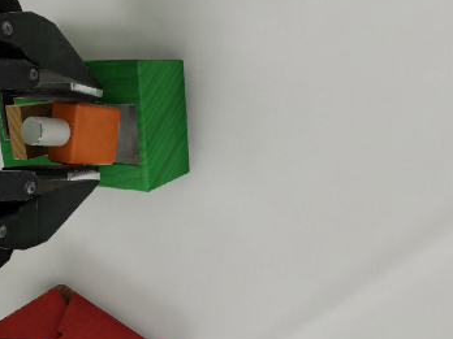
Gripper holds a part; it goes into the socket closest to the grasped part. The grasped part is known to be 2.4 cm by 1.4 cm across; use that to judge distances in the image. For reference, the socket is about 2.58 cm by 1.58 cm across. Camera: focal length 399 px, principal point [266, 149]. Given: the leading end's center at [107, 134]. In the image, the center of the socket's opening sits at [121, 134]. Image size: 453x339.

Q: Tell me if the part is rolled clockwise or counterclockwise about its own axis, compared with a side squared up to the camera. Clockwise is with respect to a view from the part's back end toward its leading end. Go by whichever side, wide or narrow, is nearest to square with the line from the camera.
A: Clockwise
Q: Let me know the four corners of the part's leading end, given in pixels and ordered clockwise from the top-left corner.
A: [98, 106], [122, 109], [116, 163], [92, 158]
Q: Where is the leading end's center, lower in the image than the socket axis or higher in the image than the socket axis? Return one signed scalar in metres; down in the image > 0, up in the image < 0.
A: -0.001
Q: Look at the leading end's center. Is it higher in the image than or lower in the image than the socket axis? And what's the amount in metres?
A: Higher, 0.001 m
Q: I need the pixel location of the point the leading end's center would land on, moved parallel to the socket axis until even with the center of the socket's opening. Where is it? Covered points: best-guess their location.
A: [114, 133]
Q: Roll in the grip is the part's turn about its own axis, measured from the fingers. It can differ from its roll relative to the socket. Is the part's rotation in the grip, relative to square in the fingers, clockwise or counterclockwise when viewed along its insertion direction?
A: Clockwise
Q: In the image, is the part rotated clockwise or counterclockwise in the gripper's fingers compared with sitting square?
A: clockwise
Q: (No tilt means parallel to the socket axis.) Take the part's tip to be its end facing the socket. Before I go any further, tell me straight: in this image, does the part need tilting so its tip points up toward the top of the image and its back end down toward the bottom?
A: Yes
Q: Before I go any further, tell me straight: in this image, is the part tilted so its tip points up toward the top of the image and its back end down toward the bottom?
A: No
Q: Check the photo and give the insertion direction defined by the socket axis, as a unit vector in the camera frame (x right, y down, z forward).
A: [0.34, -0.20, 0.92]
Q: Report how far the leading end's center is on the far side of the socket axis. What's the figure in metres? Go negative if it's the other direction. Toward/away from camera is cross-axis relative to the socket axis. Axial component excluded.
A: 0.004
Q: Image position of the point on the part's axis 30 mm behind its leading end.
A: [46, 131]
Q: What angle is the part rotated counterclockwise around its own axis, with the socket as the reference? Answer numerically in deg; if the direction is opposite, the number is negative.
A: -5
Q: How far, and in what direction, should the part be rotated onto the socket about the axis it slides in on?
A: 5 degrees counterclockwise
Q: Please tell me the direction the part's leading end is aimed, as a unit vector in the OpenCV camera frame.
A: [0.36, 0.00, 0.93]
